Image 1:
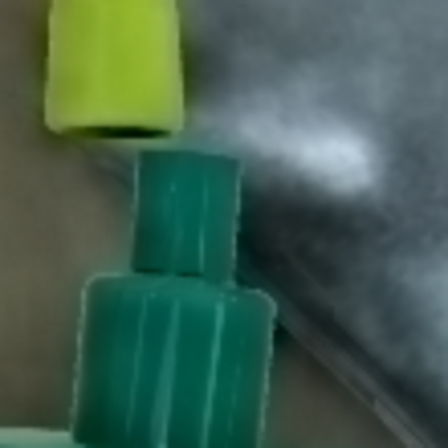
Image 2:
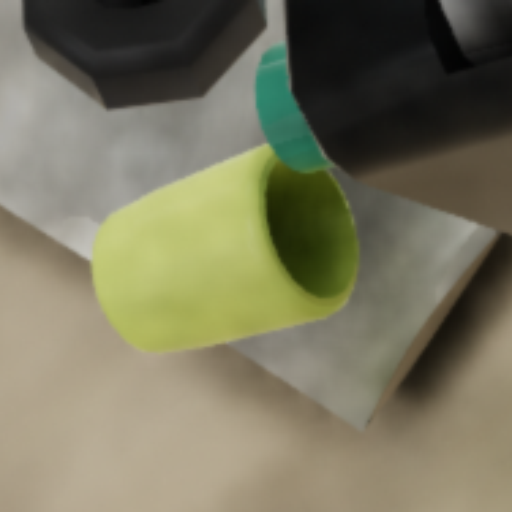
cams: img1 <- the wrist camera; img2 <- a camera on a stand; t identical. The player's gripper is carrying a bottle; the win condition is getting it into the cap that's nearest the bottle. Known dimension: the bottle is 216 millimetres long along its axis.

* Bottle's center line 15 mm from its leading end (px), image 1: (176, 331)
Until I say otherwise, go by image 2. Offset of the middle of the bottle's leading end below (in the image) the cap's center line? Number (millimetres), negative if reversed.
-7.6
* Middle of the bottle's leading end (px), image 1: (189, 156)
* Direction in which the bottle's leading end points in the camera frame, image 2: [-0.75, 0.14, 0.64]
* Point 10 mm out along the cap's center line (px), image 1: (114, 245)
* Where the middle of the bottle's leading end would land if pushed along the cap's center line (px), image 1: (189, 129)
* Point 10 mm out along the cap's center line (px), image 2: (436, 186)
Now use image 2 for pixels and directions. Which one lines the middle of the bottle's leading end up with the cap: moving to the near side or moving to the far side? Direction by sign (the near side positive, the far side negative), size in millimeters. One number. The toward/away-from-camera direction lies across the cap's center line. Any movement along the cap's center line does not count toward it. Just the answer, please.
-0.9
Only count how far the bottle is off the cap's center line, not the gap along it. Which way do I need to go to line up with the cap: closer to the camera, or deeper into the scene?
Deeper into the scene.
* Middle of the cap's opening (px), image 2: (310, 226)
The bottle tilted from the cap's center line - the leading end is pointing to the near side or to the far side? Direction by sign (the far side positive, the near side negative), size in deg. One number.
+1.6
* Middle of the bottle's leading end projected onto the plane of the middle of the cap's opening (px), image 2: (266, 117)
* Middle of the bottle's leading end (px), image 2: (295, 107)
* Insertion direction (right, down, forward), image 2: [-0.75, 0.20, 0.63]
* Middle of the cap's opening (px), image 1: (114, 132)
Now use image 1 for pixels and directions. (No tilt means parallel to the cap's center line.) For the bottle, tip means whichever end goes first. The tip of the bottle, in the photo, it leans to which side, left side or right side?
right
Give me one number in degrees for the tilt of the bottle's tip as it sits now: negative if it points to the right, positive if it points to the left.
-3.7°
